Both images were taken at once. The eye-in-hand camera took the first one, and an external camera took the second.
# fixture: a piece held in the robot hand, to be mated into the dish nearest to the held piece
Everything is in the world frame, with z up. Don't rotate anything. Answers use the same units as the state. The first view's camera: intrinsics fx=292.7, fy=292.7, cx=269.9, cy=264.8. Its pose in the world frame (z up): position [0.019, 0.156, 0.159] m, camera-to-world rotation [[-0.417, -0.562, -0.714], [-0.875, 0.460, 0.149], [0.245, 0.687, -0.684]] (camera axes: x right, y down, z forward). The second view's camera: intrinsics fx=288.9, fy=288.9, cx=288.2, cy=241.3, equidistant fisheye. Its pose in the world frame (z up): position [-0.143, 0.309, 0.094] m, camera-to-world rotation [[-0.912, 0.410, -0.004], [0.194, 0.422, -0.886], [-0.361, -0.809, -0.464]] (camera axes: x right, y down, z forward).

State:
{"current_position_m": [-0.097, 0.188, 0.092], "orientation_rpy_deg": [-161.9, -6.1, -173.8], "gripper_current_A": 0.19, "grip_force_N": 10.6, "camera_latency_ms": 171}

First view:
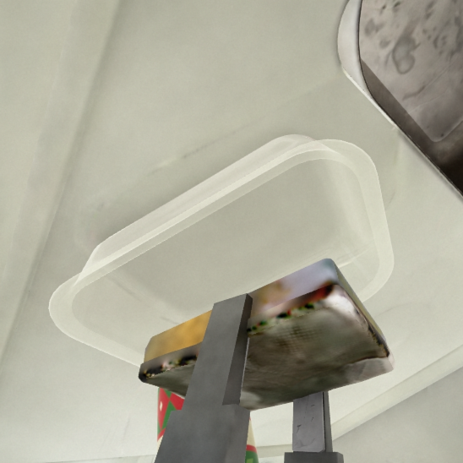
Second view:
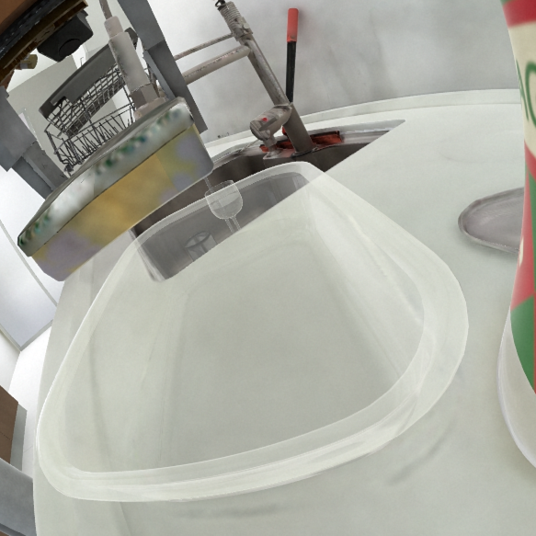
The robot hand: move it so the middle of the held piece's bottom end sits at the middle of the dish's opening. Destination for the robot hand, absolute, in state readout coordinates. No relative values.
[-0.108, 0.200, 0.056]

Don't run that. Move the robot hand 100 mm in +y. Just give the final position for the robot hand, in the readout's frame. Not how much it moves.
[-0.097, 0.288, 0.092]
